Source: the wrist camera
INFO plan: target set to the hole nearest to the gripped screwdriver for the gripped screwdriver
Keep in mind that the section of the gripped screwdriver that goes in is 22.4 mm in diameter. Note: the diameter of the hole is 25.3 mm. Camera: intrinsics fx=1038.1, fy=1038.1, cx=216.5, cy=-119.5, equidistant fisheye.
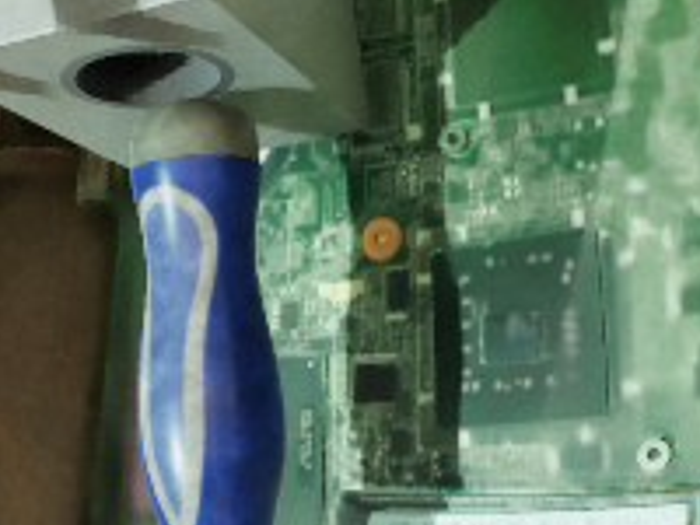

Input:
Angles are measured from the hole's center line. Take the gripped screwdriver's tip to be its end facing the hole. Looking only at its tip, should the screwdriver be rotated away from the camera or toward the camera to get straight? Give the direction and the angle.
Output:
Away from the camera, 4°

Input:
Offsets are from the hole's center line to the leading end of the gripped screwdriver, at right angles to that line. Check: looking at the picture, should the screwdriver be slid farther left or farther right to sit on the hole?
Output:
Farther left

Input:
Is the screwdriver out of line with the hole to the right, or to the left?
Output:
right

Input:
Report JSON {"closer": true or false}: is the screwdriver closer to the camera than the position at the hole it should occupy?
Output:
{"closer": false}
